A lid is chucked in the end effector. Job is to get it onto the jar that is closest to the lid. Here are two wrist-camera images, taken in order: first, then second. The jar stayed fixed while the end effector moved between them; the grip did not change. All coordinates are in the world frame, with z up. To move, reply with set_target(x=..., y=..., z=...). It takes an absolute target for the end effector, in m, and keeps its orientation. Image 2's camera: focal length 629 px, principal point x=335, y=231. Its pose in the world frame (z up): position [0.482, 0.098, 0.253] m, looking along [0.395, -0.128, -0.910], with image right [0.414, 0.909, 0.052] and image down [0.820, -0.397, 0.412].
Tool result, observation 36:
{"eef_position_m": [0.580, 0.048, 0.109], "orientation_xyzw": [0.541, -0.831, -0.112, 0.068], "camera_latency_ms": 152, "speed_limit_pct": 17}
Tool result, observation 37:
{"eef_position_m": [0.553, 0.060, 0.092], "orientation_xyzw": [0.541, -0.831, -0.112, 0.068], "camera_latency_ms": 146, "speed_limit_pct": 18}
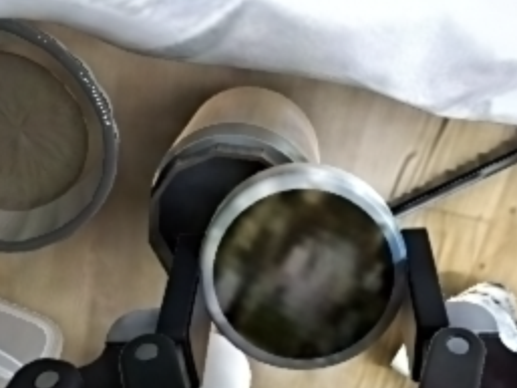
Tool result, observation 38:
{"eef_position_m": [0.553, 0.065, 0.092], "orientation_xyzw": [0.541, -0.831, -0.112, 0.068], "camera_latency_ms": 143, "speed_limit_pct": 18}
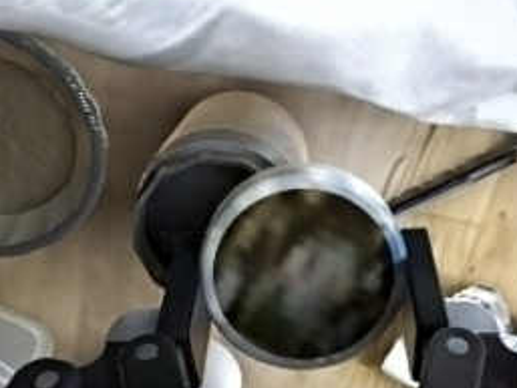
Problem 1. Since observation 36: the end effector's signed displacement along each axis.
[-0.027, 0.017, -0.017]
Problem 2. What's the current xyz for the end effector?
[0.553, 0.065, 0.092]
